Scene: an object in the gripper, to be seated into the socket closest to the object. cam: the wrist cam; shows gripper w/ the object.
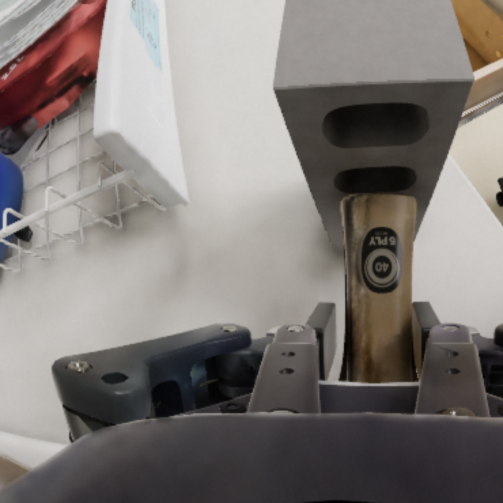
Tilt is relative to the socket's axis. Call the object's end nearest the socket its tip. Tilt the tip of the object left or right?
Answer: Left

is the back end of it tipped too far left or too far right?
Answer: left

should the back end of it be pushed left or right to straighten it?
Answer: right

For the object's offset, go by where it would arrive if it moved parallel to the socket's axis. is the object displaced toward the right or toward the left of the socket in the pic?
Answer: toward the right

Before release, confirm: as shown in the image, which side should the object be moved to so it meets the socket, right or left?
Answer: Left

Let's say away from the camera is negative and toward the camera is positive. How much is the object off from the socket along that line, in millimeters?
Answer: -11.1 mm

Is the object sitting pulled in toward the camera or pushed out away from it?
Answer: Pushed out away from the camera, 11.1 mm.

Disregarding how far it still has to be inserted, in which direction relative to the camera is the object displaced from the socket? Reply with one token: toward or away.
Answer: away
